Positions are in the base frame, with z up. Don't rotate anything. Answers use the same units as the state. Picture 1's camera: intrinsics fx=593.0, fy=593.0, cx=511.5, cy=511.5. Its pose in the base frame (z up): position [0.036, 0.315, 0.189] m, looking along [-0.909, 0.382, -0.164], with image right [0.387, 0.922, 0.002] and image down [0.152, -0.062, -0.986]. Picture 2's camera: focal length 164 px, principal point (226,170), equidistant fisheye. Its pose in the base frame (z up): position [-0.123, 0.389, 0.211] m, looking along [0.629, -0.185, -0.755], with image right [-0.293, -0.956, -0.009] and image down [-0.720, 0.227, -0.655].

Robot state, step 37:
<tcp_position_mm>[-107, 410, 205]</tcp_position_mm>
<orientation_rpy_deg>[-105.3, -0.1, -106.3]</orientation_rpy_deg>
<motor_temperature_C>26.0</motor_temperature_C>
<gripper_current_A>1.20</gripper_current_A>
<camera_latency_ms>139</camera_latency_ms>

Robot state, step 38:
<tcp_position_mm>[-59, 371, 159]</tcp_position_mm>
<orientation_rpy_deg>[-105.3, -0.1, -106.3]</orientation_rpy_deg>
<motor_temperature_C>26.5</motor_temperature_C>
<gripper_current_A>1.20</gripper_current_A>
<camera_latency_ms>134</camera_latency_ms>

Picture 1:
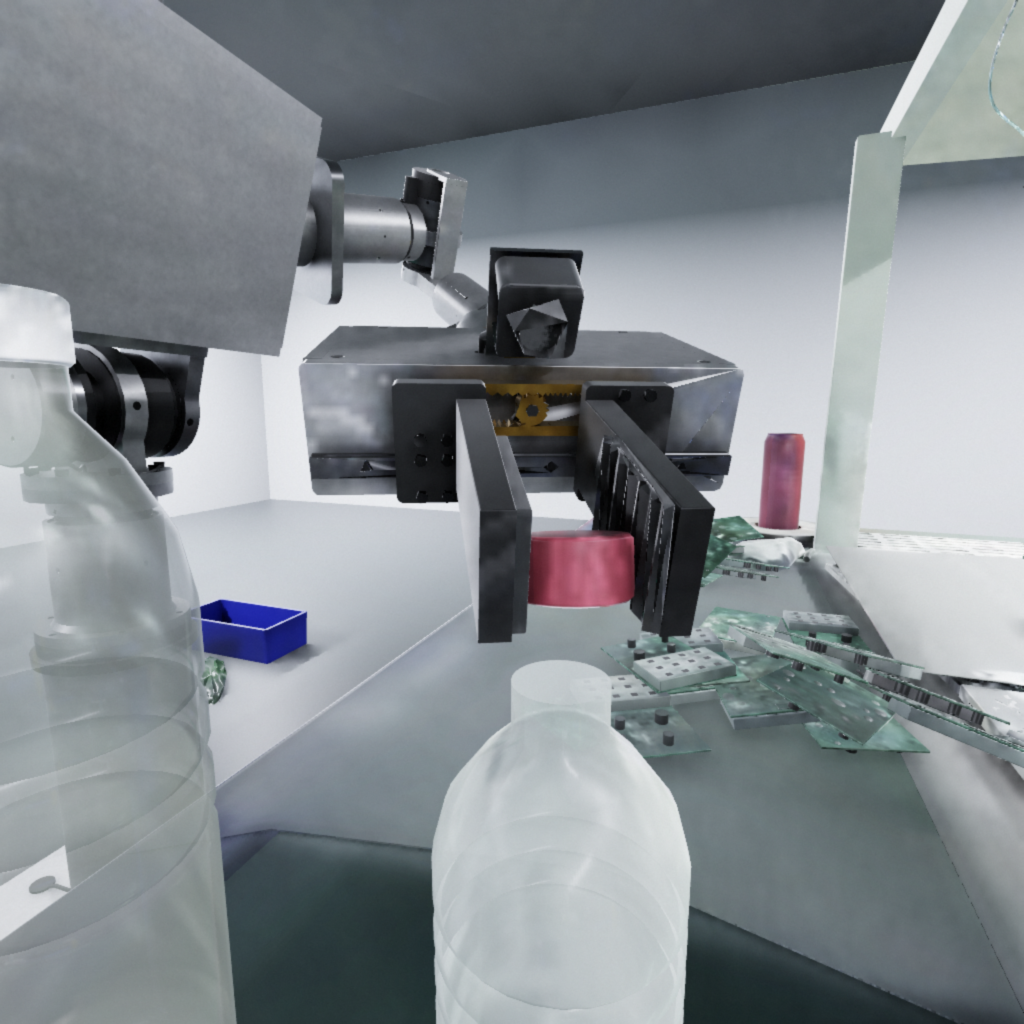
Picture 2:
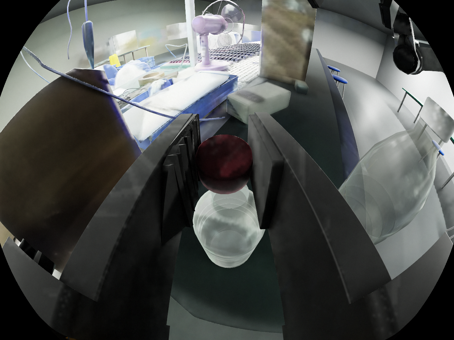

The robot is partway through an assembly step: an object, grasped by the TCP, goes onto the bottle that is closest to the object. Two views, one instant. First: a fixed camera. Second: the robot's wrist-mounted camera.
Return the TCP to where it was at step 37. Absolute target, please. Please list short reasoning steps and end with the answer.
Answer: Now at [-59, 371, 159]
Move by [-48, 39, 46]
x: -59 - 48 = -107
y: 371 + 39 = 410
z: 159 + 46 = 205
Answer: [-107, 410, 205]

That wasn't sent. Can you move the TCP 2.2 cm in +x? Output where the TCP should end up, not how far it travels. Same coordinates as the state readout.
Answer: [-37, 371, 159]

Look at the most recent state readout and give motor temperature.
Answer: 26.5 C

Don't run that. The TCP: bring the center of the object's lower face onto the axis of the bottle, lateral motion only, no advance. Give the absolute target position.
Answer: [-59, 368, 159]
